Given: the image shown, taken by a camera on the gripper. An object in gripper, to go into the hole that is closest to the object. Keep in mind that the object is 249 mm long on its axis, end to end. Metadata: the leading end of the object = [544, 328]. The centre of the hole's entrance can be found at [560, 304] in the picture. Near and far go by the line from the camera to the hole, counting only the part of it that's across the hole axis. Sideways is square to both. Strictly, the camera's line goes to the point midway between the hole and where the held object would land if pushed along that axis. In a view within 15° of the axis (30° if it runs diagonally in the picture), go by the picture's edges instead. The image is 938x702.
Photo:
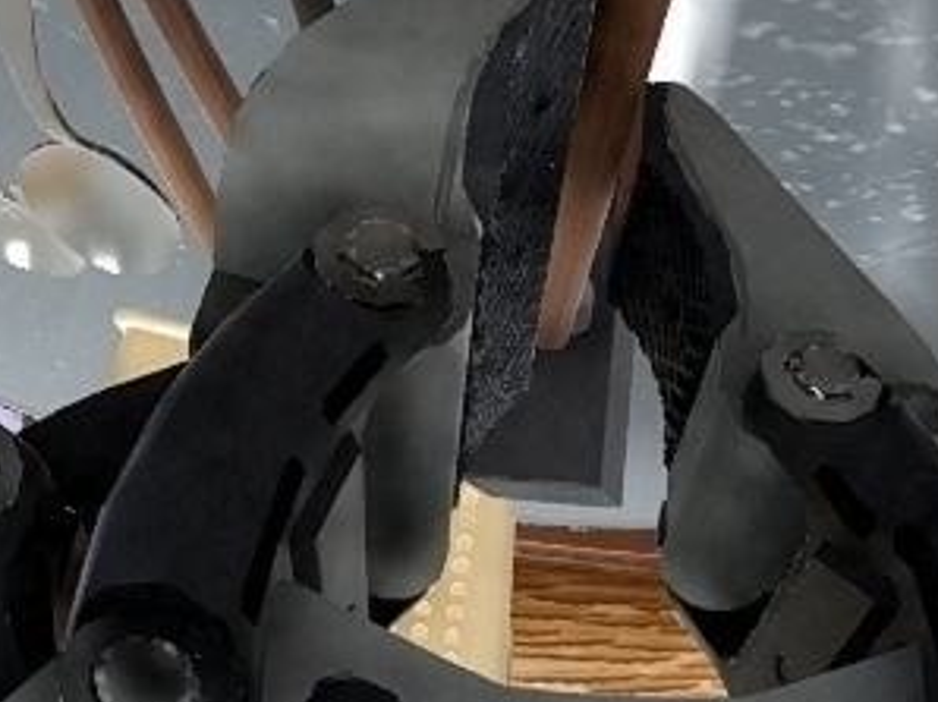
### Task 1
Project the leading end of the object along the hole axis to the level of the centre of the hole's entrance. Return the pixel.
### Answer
[549, 335]
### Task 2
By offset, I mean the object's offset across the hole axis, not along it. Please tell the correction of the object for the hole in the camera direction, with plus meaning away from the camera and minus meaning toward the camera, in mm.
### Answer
+4 mm
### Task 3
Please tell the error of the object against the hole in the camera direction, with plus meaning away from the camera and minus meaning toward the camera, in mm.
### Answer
-4 mm
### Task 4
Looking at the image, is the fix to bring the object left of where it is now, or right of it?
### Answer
The fix is to bring it right.
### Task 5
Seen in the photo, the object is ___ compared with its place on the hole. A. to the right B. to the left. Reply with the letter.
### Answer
B
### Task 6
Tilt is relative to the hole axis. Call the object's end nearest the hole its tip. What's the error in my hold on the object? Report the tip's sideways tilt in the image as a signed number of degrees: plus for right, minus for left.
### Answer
-15.7°
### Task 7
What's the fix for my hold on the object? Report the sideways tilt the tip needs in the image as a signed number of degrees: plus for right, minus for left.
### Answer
15.7°
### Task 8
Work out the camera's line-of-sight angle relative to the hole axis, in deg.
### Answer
21.2
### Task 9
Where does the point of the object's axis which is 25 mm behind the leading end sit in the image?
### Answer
[561, 266]
